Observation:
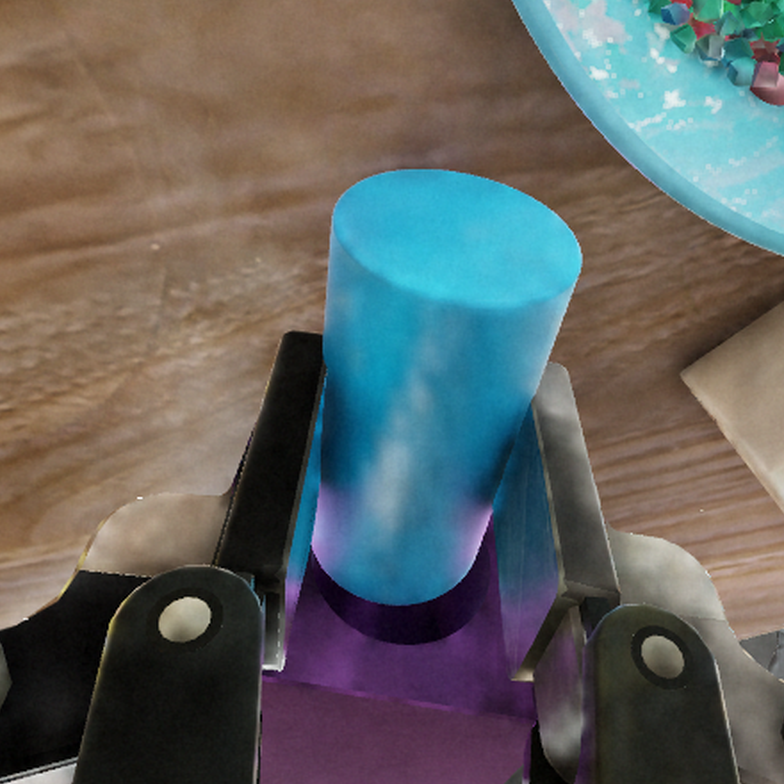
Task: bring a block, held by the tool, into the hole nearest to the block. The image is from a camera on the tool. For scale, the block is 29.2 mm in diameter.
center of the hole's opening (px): (403, 555)
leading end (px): (395, 528)
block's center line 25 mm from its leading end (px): (416, 430)
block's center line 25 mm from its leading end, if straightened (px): (427, 433)
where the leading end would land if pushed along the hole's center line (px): (390, 542)
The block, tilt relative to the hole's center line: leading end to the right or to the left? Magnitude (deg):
4 deg right
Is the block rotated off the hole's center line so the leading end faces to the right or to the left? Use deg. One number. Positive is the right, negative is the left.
4
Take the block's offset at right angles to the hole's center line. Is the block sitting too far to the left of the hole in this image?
Yes
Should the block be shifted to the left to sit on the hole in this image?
No
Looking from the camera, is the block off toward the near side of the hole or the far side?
Far side
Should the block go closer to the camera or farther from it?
Closer
